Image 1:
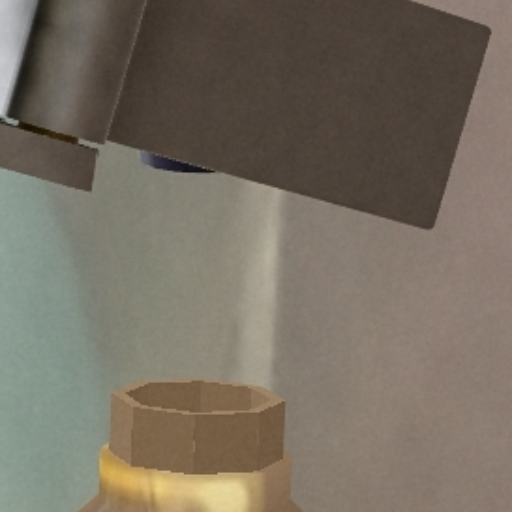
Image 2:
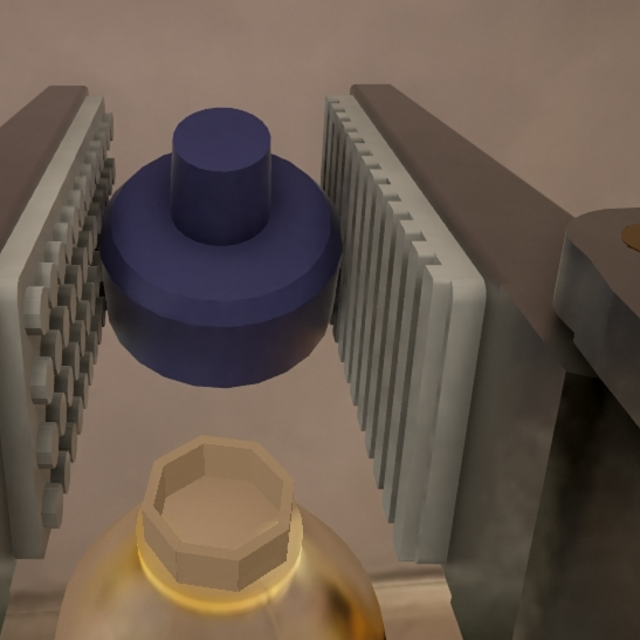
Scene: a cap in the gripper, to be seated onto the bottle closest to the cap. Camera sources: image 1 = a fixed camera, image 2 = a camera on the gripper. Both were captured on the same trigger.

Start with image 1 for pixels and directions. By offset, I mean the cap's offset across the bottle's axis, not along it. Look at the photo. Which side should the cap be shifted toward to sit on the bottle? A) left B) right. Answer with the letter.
A

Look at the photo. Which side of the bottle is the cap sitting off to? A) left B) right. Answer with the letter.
B

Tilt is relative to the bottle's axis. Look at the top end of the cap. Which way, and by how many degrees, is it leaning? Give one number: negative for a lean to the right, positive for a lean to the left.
+8.0°

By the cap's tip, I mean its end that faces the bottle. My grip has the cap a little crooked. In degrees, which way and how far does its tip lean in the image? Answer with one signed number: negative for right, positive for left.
-8.0°

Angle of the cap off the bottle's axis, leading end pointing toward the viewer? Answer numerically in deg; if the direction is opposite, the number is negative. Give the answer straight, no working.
-5.7

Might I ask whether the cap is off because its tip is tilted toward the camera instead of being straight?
No

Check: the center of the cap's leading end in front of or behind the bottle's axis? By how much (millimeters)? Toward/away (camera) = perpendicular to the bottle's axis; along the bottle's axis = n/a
3 mm behind

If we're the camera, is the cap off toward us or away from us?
away from us

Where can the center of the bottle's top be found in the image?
[198, 396]

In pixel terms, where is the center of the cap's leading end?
[247, 145]

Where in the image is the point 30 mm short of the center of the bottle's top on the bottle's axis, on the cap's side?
[208, 136]

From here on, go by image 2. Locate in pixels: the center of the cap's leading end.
[218, 294]

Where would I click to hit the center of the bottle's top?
[219, 493]

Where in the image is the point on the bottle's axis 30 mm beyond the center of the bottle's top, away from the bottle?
[218, 316]

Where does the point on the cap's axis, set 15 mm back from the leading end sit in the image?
[220, 194]

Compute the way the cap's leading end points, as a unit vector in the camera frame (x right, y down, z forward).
[0.03, 0.64, 0.77]

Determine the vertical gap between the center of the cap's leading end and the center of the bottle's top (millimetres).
29

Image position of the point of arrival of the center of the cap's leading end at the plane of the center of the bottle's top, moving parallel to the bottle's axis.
[219, 462]

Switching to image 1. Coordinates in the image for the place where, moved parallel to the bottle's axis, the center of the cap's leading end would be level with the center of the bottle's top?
[237, 393]
